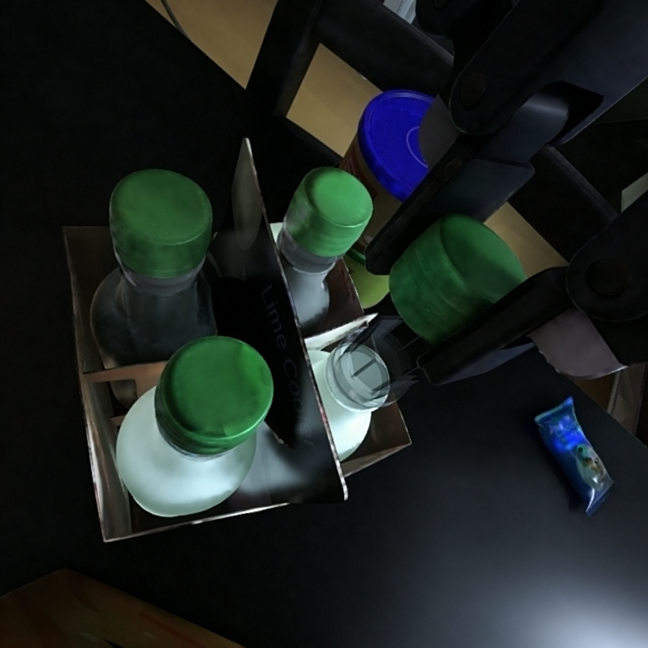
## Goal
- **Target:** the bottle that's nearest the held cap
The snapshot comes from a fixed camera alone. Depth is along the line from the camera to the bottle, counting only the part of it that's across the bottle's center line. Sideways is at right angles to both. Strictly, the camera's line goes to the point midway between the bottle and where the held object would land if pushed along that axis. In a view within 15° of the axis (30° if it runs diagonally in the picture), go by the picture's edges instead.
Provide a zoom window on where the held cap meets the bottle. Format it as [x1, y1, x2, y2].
[330, 220, 580, 470]
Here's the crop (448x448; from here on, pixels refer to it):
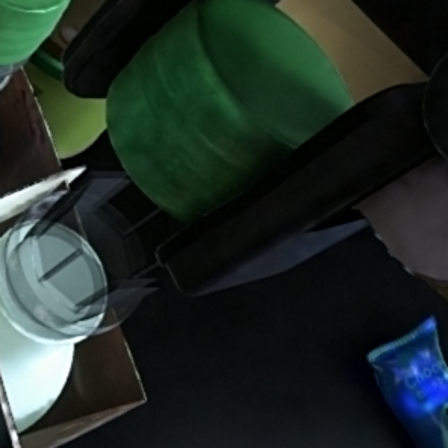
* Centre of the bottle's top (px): (125, 227)
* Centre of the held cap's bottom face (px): (181, 148)
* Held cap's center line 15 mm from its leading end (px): (263, 78)
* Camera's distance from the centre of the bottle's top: 11.8 cm
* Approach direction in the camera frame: [-0.37, 0.42, 0.83]
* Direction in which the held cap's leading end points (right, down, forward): [-0.45, 0.51, 0.73]
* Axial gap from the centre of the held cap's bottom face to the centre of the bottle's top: 0.022 m
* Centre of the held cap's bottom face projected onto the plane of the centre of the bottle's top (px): (100, 212)
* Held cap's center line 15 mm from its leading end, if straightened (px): (257, 89)

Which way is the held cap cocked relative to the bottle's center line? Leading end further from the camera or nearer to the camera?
Nearer

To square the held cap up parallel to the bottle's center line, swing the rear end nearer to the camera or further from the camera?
Nearer

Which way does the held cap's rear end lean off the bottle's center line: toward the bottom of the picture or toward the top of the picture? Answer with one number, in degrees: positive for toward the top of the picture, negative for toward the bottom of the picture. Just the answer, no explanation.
+2

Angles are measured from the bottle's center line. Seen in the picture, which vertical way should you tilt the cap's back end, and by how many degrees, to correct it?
Down, 2°

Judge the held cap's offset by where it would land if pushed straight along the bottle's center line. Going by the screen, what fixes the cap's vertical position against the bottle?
Bring it lower

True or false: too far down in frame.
False

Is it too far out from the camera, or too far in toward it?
Too far in toward the camera, 2 mm.

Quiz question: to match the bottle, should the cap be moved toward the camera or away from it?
Away from it
